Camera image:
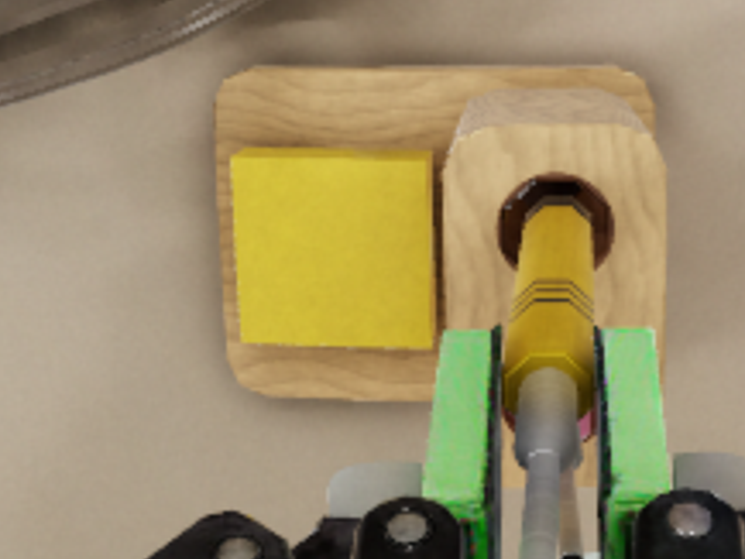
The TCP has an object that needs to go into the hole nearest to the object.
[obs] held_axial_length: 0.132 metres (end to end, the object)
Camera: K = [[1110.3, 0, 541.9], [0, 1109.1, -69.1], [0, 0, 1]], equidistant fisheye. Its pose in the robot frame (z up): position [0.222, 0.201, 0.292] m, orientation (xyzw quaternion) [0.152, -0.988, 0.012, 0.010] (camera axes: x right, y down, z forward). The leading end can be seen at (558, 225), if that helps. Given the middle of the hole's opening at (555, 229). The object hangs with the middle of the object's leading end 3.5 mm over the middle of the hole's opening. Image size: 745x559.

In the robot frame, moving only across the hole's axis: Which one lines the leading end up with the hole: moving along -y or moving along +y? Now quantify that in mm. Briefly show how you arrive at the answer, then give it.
Move right ≈ -0.5 mm, along [-0.95, -0.30, 0.00]
Move toward the bottom of the picture ≈ 1.9 mm, along [-0.30, 0.95, 0.00]
y: -0.5 × -0.3 + 1.9 × 0.95 = 2.0 mm
=> +y, 2.0 mm
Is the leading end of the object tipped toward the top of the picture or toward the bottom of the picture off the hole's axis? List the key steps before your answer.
Leading end at (558, 225)
50 mm back along its center line: (552, 322)
If it were straight, that would be at (570, 300)
The difference has a component of 22.8 px toward the bottom of the picture
At about 5.88 px/mm, that's 22.8 / 5.88 = 3.9 mm
Its rear end leans asin(3.9 / 50) = 4° that way, so its leading end points toward the top of the picture
=> Up
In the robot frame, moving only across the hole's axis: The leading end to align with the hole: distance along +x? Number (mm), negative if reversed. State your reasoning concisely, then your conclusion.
Move right ≈ -0.5 mm, along [-0.95, -0.30, 0.00]
Move toward the bottom of the picture ≈ 1.9 mm, along [-0.30, 0.95, 0.00]
x: -0.5 × -0.95 + 1.9 × -0.3 = -0.1 mm
=> -0.1
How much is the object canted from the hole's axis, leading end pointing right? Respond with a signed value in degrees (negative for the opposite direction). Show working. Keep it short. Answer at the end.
Leading end at (558, 225)
50 mm back along its center line: (552, 322)
If it were straight, that would be at (570, 300)
The difference has a component of 17.7 px left
At about 6.33 px/mm, that's 17.7 / 6.33 = 2.8 mm
Its rear end leans asin(2.8 / 50) = 3° that way, so its leading end points right
=> 3
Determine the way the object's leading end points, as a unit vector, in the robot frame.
[-0.03, -0.09, -1.00]
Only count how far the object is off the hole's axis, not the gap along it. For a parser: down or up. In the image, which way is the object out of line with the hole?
up
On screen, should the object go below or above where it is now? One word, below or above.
below
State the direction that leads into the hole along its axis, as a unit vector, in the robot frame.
[0.00, 0.00, -1.00]
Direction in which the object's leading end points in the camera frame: [0.03, -0.06, 1.00]
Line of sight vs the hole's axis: 14°
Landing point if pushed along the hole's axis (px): (557, 220)
